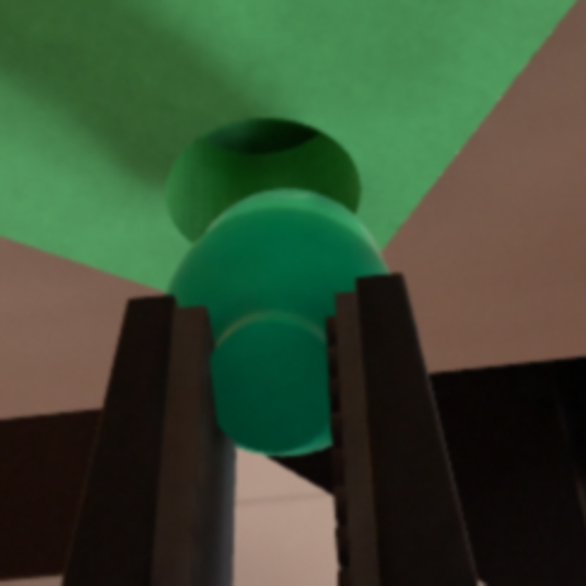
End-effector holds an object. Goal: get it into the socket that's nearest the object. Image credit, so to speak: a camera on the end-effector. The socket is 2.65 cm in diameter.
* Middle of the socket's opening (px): [263, 194]
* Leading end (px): [288, 284]
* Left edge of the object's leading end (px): [190, 288]
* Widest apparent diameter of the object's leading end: 196 px
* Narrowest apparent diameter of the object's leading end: 190 px
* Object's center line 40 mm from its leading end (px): [272, 385]
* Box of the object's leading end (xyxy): [190, 187, 386, 379]
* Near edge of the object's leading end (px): [286, 187]
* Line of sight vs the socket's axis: 41.4 deg
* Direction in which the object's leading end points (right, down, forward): [0.06, -0.14, 0.99]
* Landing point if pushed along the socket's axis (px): [280, 164]
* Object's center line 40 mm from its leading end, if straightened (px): [306, 573]
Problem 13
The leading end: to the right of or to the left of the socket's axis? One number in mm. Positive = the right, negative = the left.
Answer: 2.6
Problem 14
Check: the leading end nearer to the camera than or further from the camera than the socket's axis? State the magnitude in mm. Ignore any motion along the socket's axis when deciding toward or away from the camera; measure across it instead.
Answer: Nearer, 5.3 mm
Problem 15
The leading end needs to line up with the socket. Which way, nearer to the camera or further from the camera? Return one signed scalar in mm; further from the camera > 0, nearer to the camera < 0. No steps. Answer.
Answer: 5.3
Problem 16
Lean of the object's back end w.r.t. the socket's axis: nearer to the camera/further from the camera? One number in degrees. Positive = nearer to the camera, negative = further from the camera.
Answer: 31.9
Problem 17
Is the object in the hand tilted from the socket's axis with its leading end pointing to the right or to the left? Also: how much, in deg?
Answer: Right, 3.2 deg
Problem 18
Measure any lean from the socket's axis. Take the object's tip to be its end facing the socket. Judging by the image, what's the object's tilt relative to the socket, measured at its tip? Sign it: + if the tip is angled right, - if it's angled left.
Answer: 3.2°
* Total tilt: 32.0 deg
